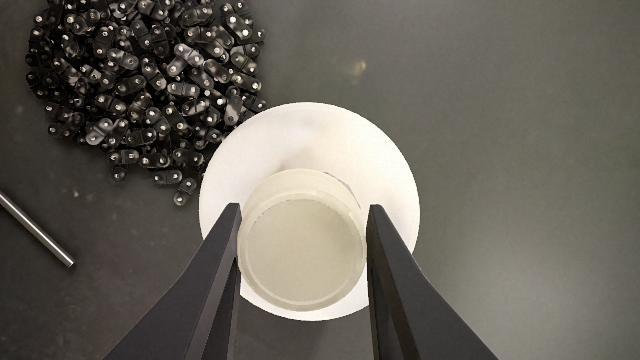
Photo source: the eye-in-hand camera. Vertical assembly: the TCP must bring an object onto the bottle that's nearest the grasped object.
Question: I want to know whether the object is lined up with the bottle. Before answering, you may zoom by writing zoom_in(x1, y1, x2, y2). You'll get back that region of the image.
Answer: zoom_in(160, 110, 400, 350)
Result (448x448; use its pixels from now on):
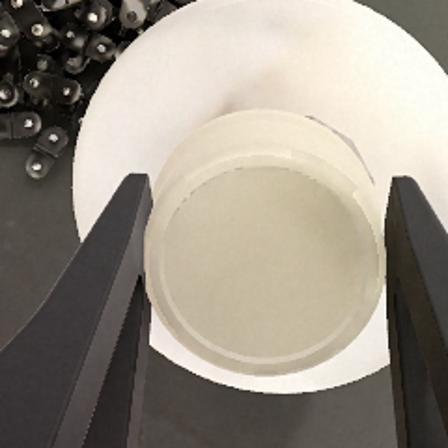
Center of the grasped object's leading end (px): [265, 218]
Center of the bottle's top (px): [288, 200]
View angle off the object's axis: 17°
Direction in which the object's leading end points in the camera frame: [-0.03, -0.19, 0.98]
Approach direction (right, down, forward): [-0.03, 0.00, 1.00]
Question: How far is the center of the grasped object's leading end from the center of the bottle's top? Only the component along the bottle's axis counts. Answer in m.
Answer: Unclear when looking along the axis: probably 0.000 to 0.014 m. A side view would settle it.
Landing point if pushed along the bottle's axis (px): [265, 215]
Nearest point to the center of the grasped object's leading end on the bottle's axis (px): [289, 203]
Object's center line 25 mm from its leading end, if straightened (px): [264, 235]
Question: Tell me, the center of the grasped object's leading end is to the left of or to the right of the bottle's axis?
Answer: Left
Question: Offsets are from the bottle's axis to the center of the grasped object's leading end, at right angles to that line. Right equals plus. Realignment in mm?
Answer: 4 mm
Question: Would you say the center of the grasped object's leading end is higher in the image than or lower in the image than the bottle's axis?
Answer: Lower
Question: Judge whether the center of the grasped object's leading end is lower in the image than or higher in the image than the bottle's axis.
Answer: Lower
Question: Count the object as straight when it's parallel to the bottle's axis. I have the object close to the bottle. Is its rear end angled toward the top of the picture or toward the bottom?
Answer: Bottom
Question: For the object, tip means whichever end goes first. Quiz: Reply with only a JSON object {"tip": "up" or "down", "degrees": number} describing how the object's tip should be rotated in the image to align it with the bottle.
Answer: {"tip": "down", "degrees": 11}
